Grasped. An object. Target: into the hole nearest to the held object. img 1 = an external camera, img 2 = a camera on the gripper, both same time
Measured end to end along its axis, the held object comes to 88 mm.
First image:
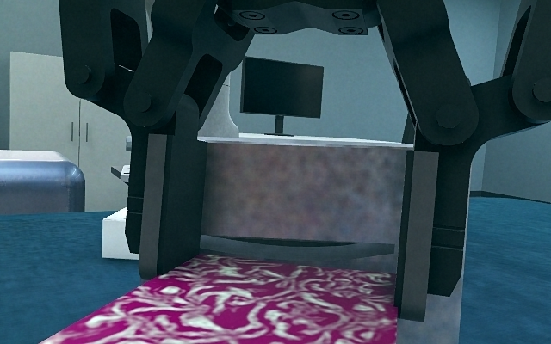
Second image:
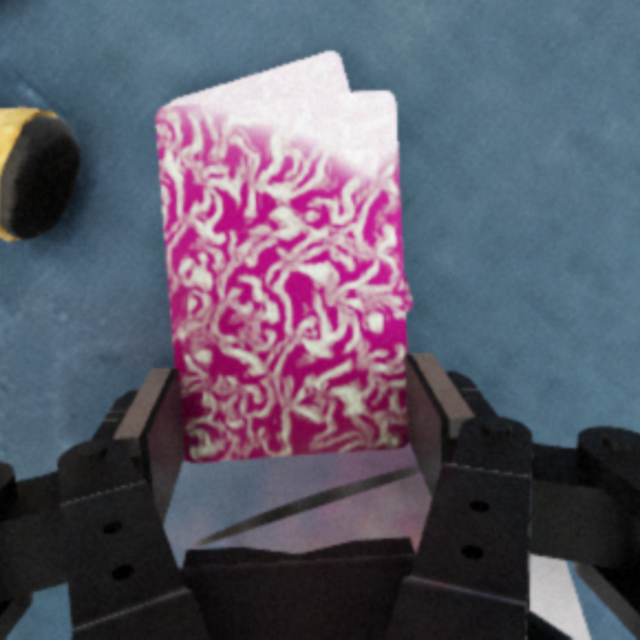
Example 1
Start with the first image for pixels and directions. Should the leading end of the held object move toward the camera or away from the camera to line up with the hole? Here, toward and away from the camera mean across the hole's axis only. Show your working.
The first image: leading end at (294, 263), hole at (291, 249)
The second image: leading end at (297, 455), hole at (314, 501)
Let g be the gap along the axis, d the offset away from the first image's camera, and s the offset to the right in the first image
s ≈ 0.2 mm
In the first image it looks 4.0 mm out along the axis: 0.26 g + 0.97 d = 4.0
In the second image it looks 11.2 mm out along the axis: 0.89 g + 0.46 d - 0.03 s = 11.2
Solving: g = 12.1 mm, d = 0.9 mm
=> Toward
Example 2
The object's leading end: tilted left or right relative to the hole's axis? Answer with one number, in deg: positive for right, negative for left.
15
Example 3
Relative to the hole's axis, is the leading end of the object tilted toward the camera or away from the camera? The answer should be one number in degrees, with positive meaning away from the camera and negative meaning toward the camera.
3
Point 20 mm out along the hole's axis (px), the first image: (294, 269)
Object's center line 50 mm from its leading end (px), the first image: (232, 339)
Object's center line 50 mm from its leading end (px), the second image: (284, 256)
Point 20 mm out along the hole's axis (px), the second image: (288, 427)
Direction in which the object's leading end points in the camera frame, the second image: [0.06, 0.99, 0.08]
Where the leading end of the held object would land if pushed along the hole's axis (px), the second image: (313, 499)
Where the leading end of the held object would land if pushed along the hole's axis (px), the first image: (292, 252)
